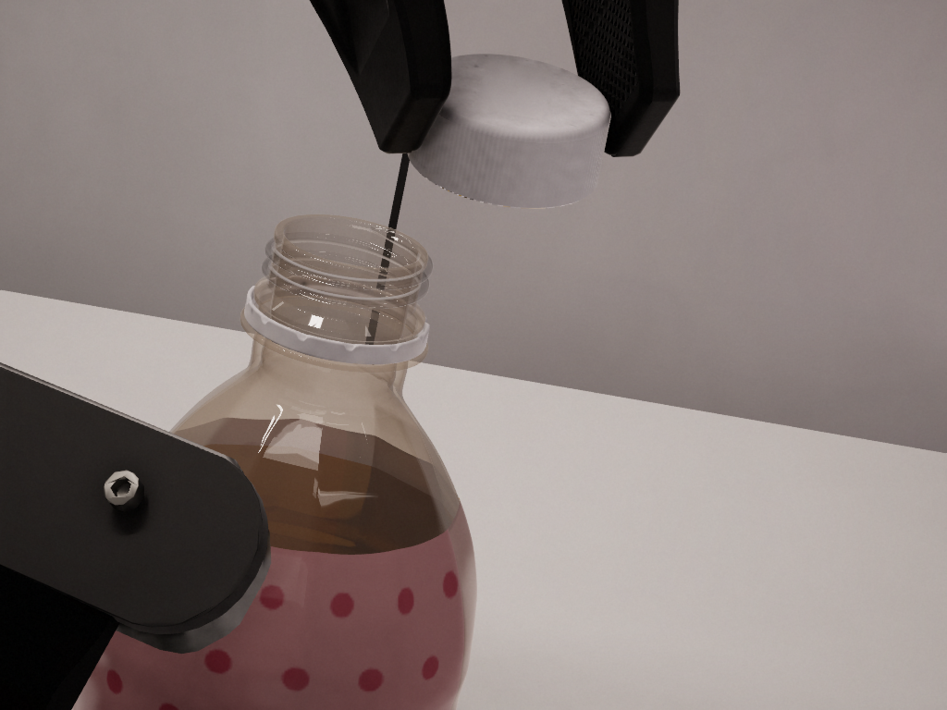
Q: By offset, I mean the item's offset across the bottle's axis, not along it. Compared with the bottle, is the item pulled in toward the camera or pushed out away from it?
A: Pulled in
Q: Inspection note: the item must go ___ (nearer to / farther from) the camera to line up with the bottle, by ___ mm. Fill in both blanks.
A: Farther from, 3.0 mm
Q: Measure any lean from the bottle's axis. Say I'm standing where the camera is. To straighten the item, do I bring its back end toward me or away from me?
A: Away
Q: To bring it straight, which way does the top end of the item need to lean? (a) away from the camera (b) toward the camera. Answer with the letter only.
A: a
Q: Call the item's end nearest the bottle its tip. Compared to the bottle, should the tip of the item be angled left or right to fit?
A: Left.
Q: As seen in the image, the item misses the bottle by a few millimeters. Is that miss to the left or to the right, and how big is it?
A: To the right, 20.7 mm
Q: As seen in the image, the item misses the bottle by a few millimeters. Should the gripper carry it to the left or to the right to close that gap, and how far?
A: To the left, 20.7 mm
